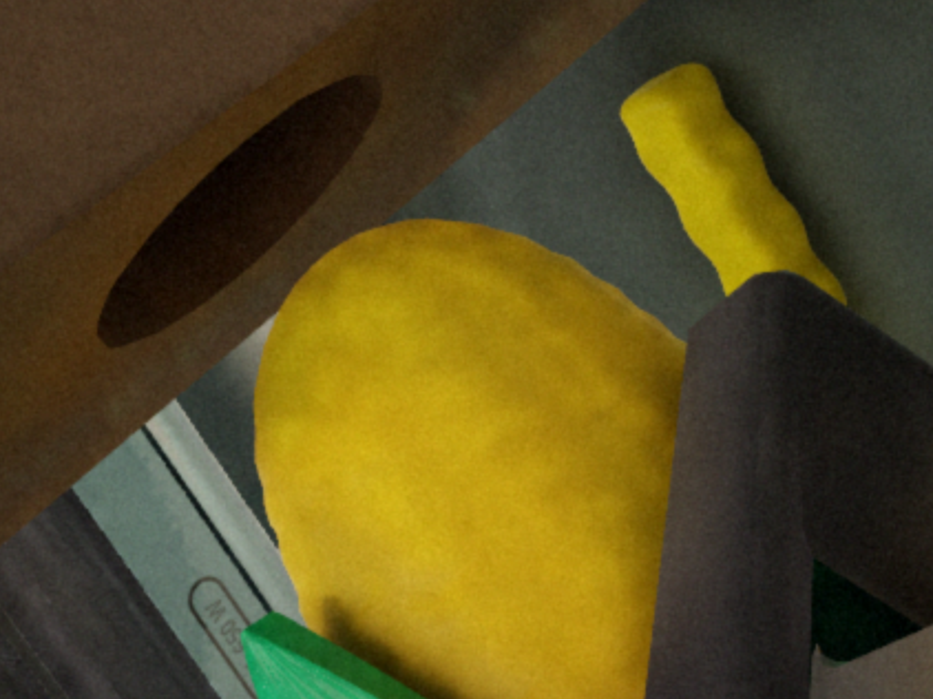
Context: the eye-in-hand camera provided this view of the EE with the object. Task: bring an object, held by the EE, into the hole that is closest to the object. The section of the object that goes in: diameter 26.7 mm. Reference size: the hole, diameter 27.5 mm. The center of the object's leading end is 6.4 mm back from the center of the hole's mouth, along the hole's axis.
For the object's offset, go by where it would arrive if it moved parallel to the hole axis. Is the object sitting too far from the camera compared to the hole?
Yes
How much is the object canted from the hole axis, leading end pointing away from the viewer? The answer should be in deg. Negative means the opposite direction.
10
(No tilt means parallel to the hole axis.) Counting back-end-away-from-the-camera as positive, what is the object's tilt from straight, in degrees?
-10 degrees
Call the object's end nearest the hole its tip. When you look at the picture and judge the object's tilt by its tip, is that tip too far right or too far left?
The tip is too far right.
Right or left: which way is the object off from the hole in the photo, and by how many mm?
Right, 2.2 mm
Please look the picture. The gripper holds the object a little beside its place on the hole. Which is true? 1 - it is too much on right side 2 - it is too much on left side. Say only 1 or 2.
1
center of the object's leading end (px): (334, 259)
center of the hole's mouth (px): (247, 213)
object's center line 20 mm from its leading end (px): (493, 477)
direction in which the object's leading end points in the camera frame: [-0.59, -0.75, 0.30]
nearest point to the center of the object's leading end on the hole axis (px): (308, 275)
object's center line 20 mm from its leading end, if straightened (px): (525, 452)
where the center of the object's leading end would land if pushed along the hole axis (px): (275, 199)
